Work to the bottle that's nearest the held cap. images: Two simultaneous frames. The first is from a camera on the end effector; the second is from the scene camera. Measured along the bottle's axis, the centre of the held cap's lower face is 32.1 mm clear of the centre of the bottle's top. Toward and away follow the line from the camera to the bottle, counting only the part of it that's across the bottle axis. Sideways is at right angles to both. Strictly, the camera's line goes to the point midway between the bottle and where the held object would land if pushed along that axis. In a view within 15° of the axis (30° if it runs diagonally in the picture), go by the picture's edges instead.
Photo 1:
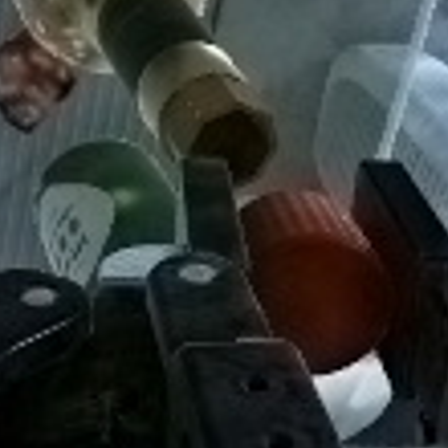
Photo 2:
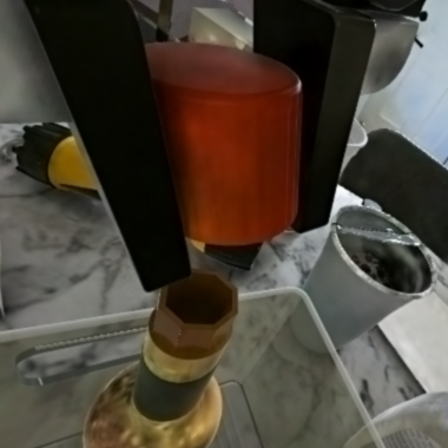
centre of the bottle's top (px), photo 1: (230, 149)
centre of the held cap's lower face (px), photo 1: (289, 256)
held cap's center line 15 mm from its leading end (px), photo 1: (307, 301)
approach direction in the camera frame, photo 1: [-0.23, -0.42, 0.88]
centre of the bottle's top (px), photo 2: (201, 297)
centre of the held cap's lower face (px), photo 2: (230, 202)
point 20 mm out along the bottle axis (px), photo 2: (220, 243)
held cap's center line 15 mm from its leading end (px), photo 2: (226, 117)
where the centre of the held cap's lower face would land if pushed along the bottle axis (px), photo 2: (196, 301)
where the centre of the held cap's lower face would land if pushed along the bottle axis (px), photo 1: (222, 154)
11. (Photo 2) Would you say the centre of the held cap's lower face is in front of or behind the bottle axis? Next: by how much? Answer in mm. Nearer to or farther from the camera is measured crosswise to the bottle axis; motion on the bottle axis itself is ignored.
1.5 mm in front
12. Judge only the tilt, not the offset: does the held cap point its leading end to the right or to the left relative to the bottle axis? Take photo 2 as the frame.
right
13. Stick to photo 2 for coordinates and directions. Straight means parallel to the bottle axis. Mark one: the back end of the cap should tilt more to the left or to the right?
right
